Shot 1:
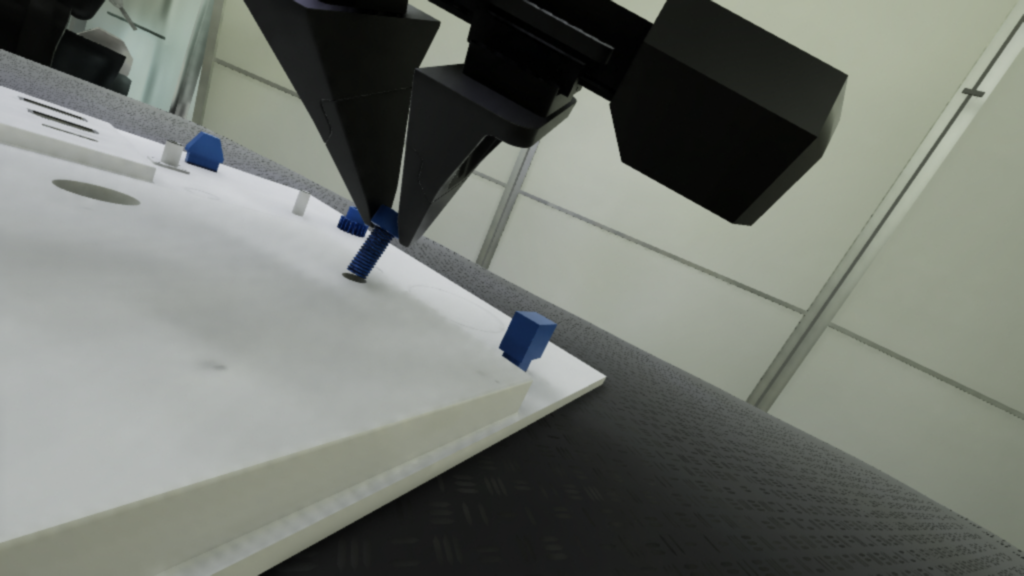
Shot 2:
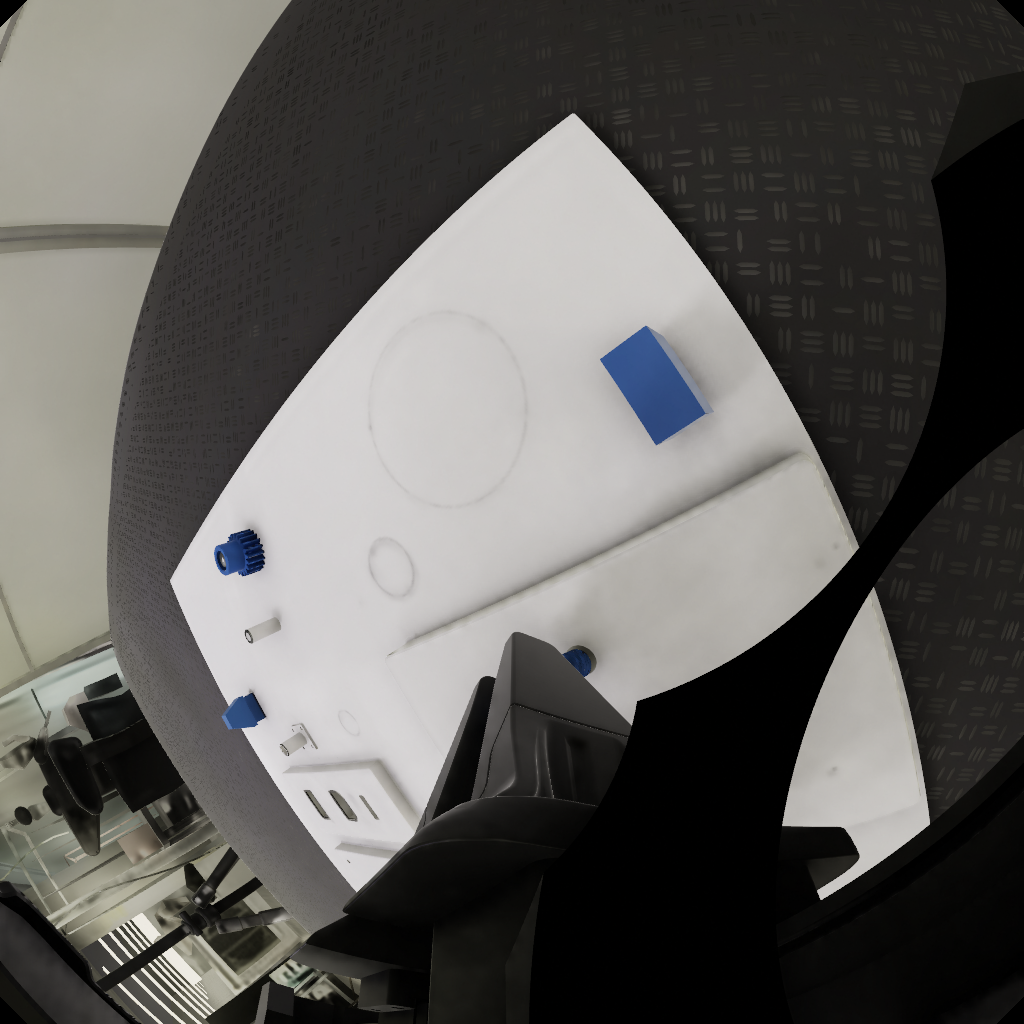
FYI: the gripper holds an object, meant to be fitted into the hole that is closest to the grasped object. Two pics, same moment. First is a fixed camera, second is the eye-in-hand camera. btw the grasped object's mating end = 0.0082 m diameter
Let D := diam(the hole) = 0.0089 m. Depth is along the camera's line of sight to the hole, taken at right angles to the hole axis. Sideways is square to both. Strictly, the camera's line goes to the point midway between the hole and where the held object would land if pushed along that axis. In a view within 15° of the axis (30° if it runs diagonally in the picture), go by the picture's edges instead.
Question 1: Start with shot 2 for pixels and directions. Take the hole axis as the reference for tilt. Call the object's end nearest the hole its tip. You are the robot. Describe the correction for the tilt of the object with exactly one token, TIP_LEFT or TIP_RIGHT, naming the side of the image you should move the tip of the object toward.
TIP_LEFT

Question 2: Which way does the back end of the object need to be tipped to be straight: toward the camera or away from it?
The back end needs to be tipped away from the camera.

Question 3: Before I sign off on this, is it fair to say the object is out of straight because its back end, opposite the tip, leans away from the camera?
No

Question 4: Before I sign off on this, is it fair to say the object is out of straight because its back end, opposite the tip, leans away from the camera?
No
